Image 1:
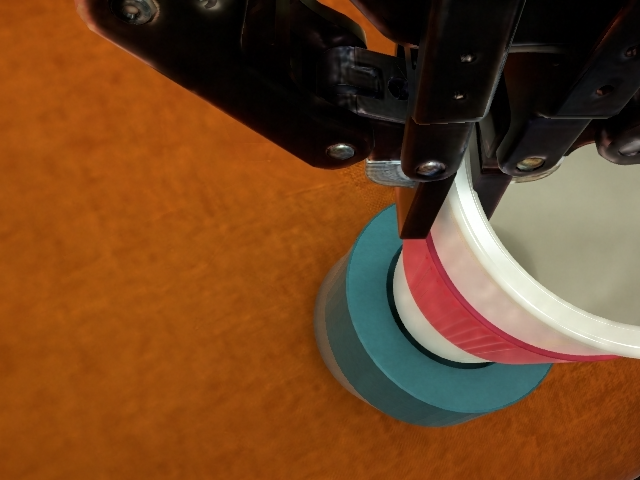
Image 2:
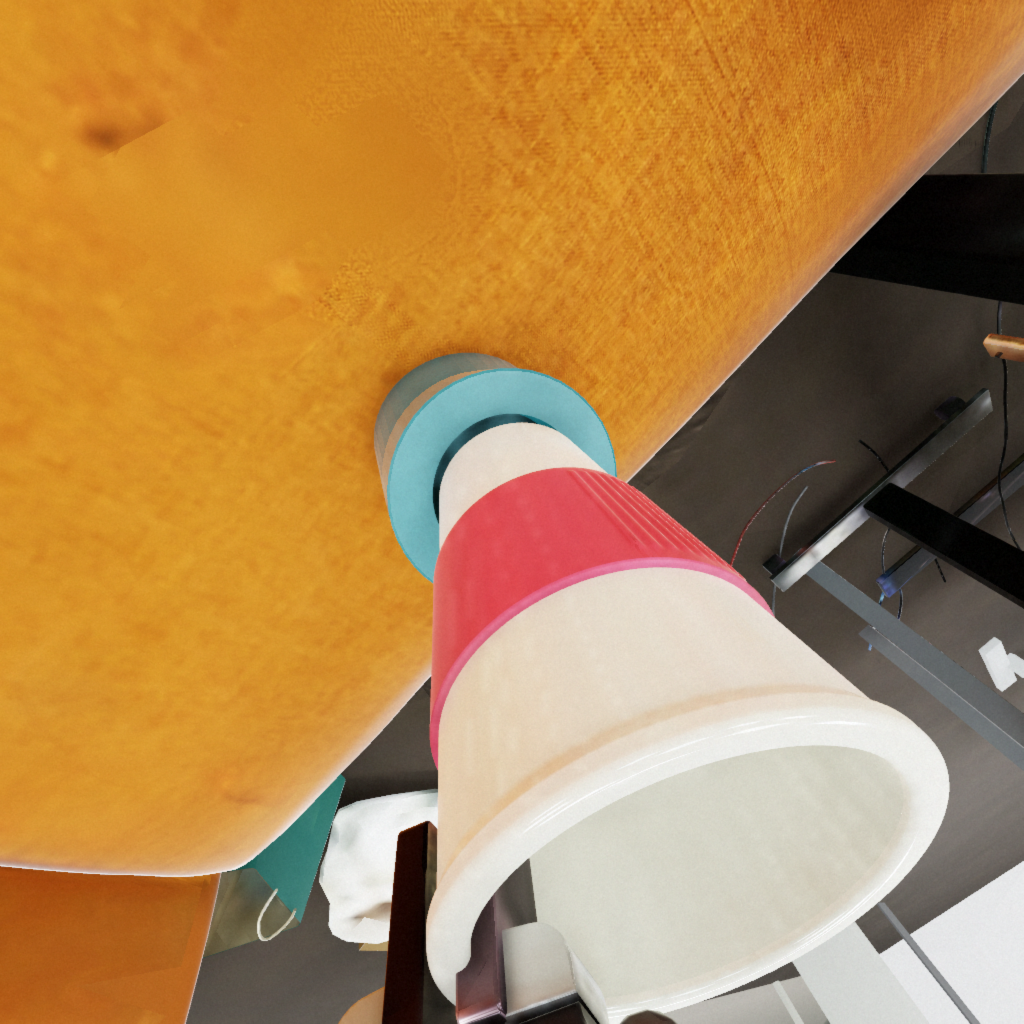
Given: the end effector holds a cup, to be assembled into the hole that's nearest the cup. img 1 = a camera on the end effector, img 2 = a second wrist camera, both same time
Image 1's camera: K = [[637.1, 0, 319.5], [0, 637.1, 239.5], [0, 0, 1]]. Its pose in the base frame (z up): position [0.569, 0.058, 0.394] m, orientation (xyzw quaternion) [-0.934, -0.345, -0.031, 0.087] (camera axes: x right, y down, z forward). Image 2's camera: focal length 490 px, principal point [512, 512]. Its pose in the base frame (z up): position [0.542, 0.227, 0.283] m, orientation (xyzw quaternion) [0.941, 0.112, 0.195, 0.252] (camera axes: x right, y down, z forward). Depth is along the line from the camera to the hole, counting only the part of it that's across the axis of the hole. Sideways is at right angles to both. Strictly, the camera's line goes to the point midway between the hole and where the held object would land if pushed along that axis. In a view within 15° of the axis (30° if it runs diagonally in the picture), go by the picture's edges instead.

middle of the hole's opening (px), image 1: [457, 294]
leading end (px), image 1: [465, 289]
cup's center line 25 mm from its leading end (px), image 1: [479, 278]
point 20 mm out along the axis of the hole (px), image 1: [475, 280]
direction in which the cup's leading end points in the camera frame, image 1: [-0.03, 0.27, 0.96]
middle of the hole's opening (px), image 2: [510, 492]
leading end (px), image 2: [516, 496]
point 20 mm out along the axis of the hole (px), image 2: [524, 502]
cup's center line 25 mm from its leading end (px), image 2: [528, 523]
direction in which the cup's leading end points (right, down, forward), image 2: [-0.18, -0.46, 0.87]
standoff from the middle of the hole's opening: 8.2 mm
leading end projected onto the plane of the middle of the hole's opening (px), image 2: [510, 492]
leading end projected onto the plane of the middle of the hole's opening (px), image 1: [458, 295]
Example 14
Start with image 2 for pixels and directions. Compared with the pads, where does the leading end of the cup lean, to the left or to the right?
left
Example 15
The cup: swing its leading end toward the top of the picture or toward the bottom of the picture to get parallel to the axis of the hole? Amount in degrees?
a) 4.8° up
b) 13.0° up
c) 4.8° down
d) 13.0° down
d
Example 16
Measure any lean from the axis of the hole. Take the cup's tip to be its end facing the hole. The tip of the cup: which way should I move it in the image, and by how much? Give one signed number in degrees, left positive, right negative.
6.2°
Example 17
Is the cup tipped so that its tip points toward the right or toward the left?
Its tip points toward the right.
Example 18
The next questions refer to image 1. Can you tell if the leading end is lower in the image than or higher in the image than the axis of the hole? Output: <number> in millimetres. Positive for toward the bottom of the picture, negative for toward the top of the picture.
0.2
